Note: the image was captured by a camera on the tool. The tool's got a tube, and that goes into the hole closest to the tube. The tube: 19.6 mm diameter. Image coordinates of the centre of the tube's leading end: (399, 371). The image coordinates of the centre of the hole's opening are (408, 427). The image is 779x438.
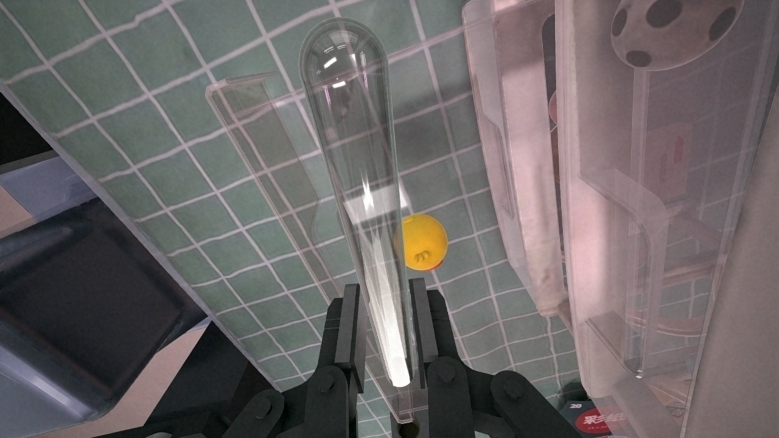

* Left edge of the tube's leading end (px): (384, 371)
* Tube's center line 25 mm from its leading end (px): (397, 356)
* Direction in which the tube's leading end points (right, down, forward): [0.09, 0.70, 0.71]
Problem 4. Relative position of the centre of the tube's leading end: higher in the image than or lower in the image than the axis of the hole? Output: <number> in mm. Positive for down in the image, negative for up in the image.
12
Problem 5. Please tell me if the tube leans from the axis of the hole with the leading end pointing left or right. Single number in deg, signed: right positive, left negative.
0
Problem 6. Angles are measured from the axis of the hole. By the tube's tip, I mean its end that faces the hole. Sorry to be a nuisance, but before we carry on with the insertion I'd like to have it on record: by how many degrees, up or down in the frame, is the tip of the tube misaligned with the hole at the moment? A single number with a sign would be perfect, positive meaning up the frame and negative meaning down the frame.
+3°
